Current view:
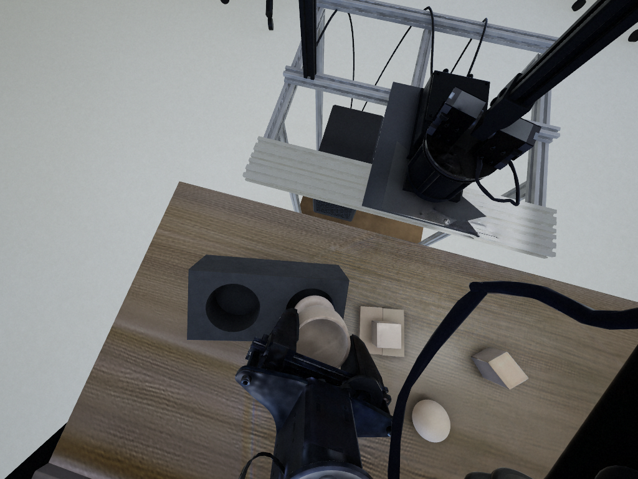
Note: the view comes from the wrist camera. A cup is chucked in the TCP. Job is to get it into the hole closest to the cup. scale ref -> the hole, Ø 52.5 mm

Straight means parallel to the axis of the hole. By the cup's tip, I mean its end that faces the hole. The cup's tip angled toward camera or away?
away
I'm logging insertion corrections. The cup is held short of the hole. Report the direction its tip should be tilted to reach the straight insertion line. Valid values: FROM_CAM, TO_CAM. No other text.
TO_CAM
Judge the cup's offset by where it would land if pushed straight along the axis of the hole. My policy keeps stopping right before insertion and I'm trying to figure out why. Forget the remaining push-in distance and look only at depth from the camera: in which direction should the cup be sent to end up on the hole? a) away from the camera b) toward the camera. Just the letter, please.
a
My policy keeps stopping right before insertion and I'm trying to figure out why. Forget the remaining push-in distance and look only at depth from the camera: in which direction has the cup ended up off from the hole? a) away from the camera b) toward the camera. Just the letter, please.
b
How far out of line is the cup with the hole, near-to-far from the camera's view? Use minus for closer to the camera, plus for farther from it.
-2.2 mm
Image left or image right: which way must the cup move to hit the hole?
Image left
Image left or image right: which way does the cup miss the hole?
Image right
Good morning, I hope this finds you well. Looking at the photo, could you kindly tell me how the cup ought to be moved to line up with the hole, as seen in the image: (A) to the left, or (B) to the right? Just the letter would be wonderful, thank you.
A
